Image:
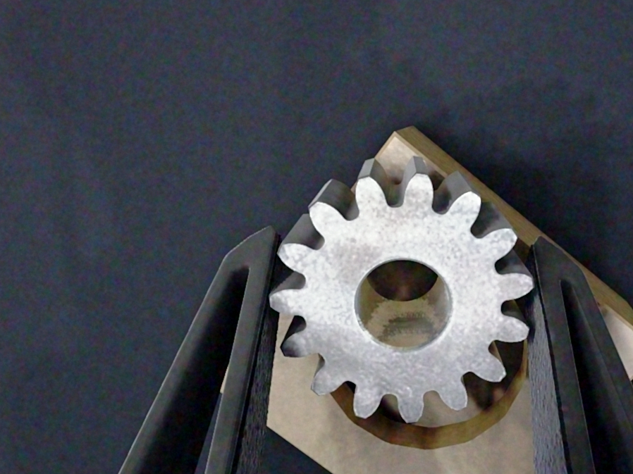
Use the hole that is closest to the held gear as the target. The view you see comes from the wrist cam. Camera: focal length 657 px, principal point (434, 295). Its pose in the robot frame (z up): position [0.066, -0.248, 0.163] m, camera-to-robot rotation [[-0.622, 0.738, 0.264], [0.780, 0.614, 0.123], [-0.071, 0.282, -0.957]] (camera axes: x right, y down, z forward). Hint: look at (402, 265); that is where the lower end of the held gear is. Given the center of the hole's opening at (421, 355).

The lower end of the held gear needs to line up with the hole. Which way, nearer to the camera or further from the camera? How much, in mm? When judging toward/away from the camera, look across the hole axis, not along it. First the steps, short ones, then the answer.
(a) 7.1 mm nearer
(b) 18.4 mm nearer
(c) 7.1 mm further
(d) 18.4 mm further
Leading end at (402, 265), hole at (421, 355)
Gap along the axis ≈ 4.4 mm
Pushed straight in, it lands at (404, 259)
Its miss has a component of 84.8 px nearer to the camera
Scale that way ≈ 4.6 px/mm
Offset = 84.8 / 4.6 = 18.4 mm
So: d
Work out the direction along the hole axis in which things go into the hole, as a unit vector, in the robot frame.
[0.00, 0.00, -1.00]
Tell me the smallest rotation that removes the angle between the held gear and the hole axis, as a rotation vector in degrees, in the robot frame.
[6, 4, 0]
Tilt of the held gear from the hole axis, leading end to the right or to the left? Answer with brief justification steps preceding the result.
Leading end at (402, 265)
20 mm back along its center line: (402, 295)
If it were straight, that would be at (387, 293)
The difference has a component of 14.8 px to the right
At about 6.02 px/mm, that's 14.8 / 6.02 = 2.5 mm
Its rear end leans asin(2.5 / 20) = 7° that way, so its leading end points to the left
So: left
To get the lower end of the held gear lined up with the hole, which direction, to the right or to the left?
right
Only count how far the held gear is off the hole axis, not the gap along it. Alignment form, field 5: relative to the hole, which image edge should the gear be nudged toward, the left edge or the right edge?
Right edge
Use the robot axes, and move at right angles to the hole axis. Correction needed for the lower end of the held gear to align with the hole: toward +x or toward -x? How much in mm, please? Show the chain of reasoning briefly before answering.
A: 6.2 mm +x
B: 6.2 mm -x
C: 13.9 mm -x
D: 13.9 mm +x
Move to the right ≈ 9.6 mm, along [-0.35, 0.94, 0.00]
Move further from the camera ≈ 18.4 mm, along [0.94, 0.35, 0.00]
x: 9.6 × -0.35 + 18.4 × 0.94 = 13.9 mm
So: D
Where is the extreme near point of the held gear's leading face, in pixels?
(435, 160)
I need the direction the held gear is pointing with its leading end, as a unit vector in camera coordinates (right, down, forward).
[-0.05, -0.30, 0.95]
